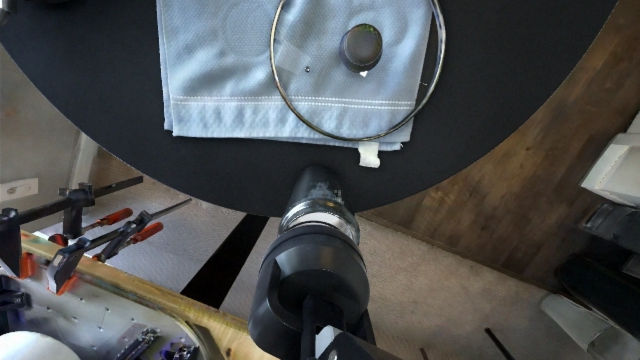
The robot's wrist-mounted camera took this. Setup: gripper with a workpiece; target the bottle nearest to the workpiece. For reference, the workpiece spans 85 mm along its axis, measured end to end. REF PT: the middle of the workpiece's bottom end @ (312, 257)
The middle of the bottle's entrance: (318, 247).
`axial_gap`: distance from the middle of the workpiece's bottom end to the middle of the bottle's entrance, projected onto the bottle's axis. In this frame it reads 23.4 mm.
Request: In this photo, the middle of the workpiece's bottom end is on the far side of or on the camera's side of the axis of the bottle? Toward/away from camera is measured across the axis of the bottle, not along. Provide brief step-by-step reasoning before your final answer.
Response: Leading end at (312, 257), bottle at (318, 247)
Gap along the axis ≈ 23.4 mm
Pushed straight in, it lands at (313, 243)
Its miss has a component of 3.8 px towards the camera
Scale that way ≈ 0.96 px/mm
Offset = 3.8 / 0.96 = 4.0 mm
Final answer: Camera's side

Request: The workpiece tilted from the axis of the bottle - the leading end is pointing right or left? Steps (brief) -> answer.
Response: Leading end at (312, 257)
30 mm back along its center line: (313, 280)
If it were straight, that would be at (311, 280)
The difference has a component of 1.5 px right
At about 1.4 px/mm, that's 1.5 / 1.4 = 1.1 mm
Its back end leans asin(1.1 / 30) = 2° that way, so its leading end points left
Final answer: Left

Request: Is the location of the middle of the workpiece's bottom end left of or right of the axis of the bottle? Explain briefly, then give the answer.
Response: Leading end at (312, 257), bottle at (318, 247)
Gap along the axis ≈ 23.4 mm
Pushed straight in, it lands at (313, 243)
Its miss has a component of 5.4 px left
Scale that way ≈ 1.06 px/mm
Offset = 5.4 / 1.06 = 5.1 mm
Final answer: Left

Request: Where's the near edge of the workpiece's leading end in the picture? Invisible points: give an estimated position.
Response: (313, 219)

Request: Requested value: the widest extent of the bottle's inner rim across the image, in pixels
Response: 73 px

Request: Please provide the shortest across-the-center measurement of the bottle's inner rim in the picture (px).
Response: 65 px

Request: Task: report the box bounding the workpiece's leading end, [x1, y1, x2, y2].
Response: [272, 219, 352, 291]

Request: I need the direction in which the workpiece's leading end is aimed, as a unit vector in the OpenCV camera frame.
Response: [-0.04, -0.23, 0.97]

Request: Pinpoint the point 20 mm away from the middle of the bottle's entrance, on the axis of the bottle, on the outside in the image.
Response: (318, 259)
